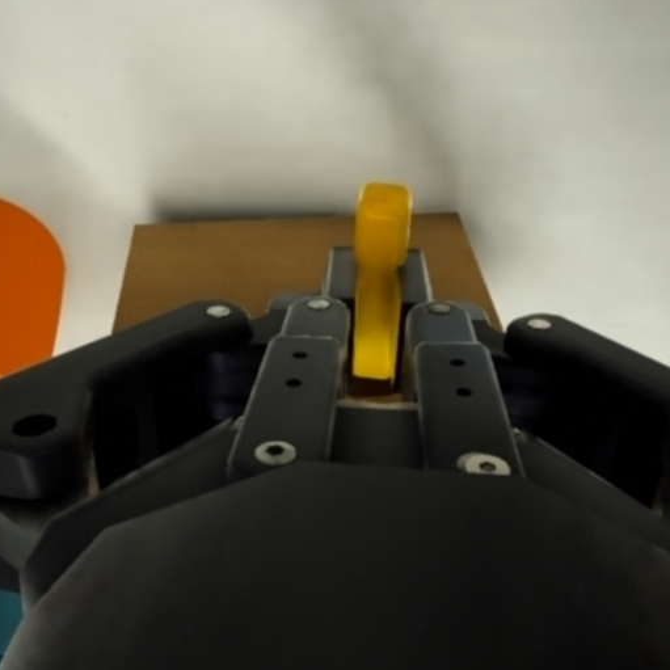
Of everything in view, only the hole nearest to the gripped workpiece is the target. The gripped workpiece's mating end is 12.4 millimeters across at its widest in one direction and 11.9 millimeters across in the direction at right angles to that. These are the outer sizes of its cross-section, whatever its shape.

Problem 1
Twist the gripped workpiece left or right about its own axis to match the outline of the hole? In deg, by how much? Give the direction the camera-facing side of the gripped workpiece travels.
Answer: 12.8° right
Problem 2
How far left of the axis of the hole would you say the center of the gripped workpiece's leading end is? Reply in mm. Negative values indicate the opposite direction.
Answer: -0.5
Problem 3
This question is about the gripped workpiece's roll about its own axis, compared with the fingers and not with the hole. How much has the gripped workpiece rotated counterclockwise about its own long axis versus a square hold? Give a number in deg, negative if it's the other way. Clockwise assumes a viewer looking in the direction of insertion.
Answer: -4.5
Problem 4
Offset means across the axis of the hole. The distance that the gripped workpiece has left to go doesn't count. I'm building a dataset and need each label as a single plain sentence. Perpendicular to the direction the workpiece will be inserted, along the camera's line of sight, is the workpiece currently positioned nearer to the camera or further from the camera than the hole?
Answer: It is positioned further from the camera.
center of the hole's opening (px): [370, 378]
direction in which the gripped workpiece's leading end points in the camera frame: [-0.02, 0.73, 0.68]
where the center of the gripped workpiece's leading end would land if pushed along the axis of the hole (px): [372, 371]
